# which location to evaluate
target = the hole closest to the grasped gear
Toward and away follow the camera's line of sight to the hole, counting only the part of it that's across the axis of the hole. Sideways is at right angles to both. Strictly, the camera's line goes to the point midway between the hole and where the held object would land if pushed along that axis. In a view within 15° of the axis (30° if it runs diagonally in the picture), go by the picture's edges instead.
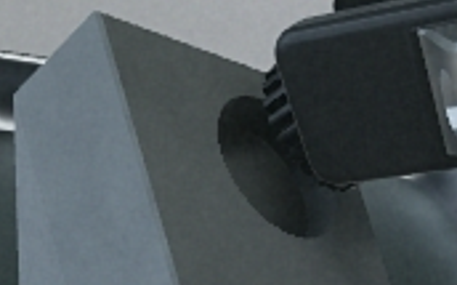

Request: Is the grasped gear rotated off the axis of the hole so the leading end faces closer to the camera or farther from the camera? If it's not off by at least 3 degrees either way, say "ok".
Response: ok

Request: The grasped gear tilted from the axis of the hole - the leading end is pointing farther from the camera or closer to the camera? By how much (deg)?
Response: 2 degrees closer

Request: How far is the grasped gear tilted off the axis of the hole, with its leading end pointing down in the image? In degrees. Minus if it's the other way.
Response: -2

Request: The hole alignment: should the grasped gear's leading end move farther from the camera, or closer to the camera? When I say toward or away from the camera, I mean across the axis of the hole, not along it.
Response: Closer

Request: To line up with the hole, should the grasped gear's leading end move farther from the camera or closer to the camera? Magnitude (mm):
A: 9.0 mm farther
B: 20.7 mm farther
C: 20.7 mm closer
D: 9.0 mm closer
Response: D
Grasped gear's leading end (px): (312, 130)
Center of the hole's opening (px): (281, 167)
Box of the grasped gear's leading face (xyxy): [260, 65, 358, 194]
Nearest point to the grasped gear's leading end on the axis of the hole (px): (293, 158)
